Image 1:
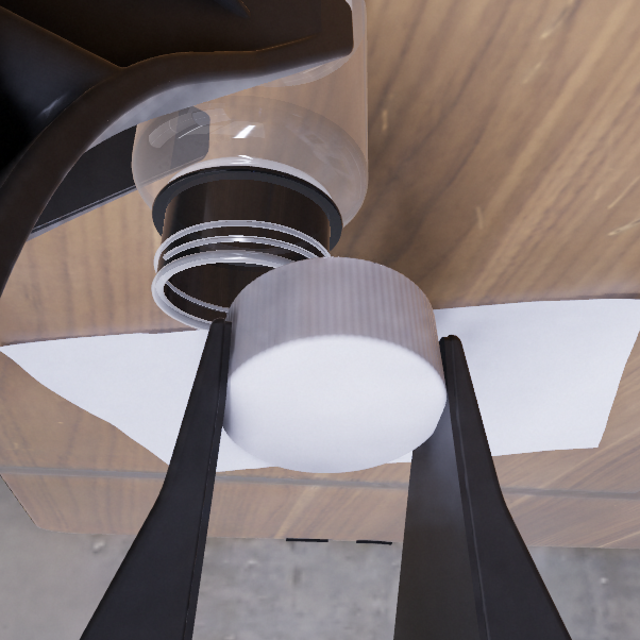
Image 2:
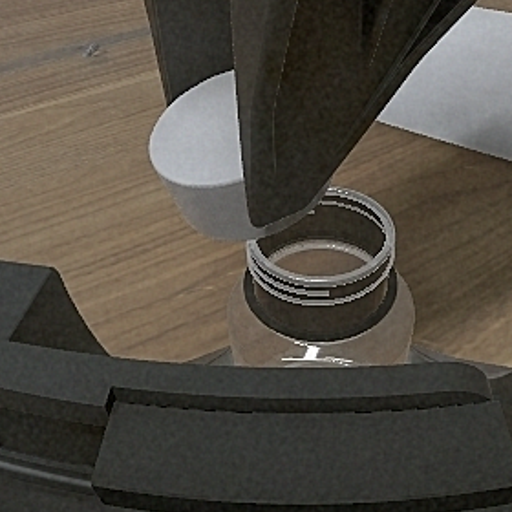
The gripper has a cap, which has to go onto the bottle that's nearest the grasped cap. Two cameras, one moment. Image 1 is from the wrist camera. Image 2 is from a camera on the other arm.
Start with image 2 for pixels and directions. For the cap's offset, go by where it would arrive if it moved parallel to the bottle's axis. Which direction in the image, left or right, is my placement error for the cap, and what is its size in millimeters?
Left, 13.9 mm

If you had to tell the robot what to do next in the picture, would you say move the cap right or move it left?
I'd say move it right.

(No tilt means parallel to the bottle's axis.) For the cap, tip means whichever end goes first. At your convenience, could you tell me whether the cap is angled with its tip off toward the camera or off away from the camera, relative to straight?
Away

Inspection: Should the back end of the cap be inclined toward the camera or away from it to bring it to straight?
The back end should be inclined 9° away from the camera.

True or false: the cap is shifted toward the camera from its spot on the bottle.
False

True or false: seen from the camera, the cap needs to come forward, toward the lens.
True

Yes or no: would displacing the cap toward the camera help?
Yes

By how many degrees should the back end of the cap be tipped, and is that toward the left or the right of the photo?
14°, toward the right.

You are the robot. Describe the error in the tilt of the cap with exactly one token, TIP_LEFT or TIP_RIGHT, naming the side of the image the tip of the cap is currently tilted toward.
TIP_RIGHT
